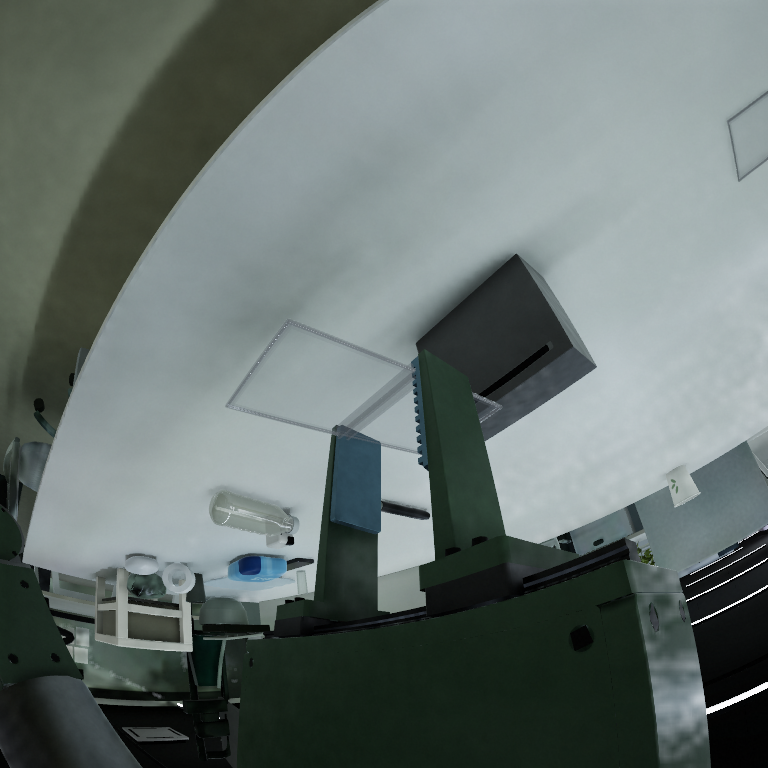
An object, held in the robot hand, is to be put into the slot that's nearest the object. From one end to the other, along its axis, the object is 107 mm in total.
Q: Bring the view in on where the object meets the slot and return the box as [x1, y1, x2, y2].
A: [180, 180, 640, 640]
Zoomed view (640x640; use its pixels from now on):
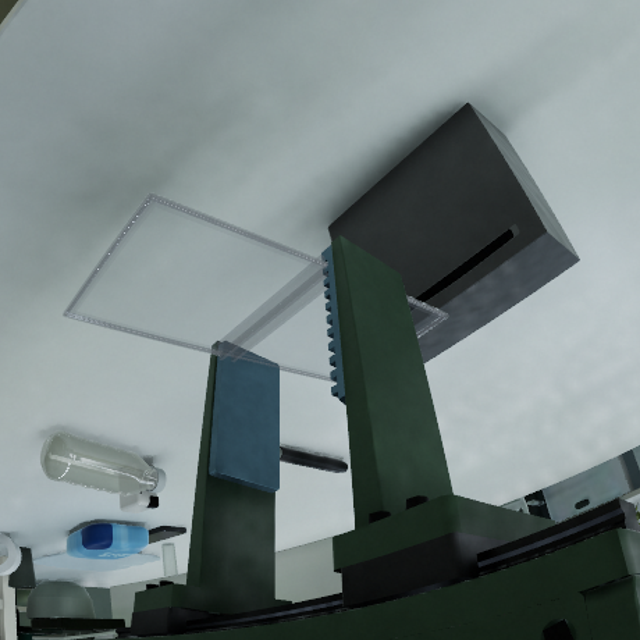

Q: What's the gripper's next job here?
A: Move the object 32 mm toward the top of the picture and 8 mm toward the viewer. Then slide it straight in.

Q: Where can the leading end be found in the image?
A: (392, 352)

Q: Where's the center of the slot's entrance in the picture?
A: (453, 276)

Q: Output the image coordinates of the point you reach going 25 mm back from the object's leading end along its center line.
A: (343, 338)

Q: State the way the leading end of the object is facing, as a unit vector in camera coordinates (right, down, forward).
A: [0.76, 0.26, 0.60]

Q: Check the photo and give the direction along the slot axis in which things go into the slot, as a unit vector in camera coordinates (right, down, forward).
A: [0.77, 0.27, 0.58]

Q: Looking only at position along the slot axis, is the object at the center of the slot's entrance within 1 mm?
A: no

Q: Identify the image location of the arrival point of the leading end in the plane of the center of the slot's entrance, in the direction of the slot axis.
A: (403, 355)
